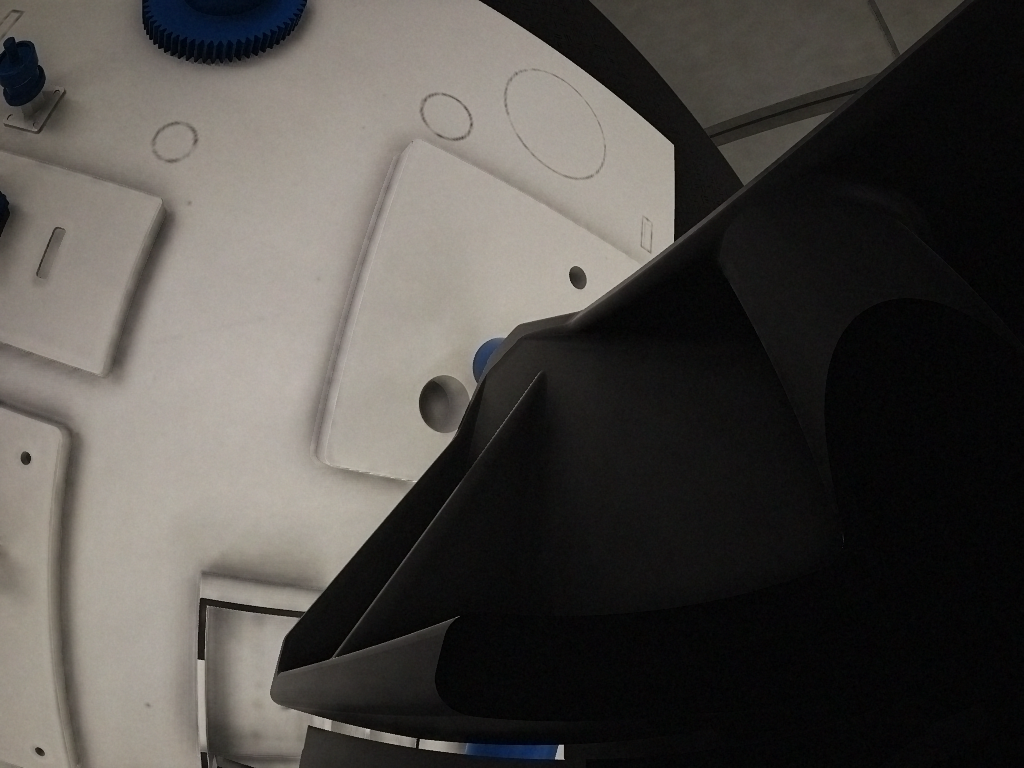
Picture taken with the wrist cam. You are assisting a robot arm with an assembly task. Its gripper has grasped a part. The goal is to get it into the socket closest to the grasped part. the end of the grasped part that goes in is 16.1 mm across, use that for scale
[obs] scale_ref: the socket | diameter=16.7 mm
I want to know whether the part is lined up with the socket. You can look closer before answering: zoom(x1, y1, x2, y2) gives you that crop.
zoom(340, 240, 550, 450)
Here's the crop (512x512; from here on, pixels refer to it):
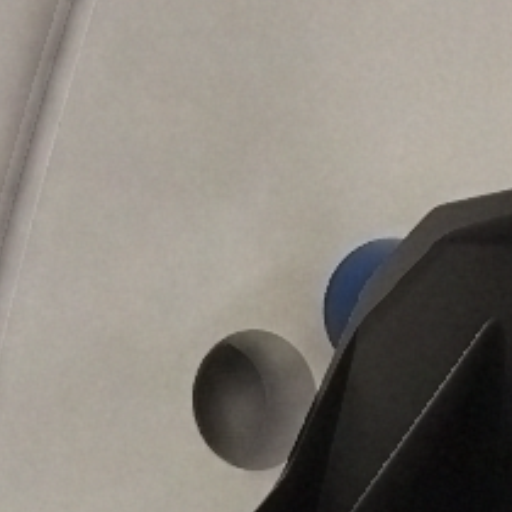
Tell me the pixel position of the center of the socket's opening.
(257,399)
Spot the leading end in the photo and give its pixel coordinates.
(390,308)
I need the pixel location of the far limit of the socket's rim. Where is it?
(317,390)
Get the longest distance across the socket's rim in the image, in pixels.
139 px
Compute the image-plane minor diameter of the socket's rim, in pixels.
123 px
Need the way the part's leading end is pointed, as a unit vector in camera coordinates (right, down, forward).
[-0.34, -0.11, 0.93]
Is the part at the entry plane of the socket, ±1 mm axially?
No
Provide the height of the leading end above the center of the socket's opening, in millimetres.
16.8 mm
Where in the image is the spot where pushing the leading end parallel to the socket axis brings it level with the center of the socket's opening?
(315,322)
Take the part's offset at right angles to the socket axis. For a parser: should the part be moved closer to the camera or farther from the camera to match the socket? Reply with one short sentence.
It should be moved closer to the camera.
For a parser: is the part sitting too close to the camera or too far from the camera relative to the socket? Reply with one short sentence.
It is too far from the camera.
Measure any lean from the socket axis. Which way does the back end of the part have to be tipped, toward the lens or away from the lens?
Away from the lens
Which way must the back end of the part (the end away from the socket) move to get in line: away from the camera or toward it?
Away from the camera
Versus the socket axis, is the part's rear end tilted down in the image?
Yes
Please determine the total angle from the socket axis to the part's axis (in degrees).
18 degrees
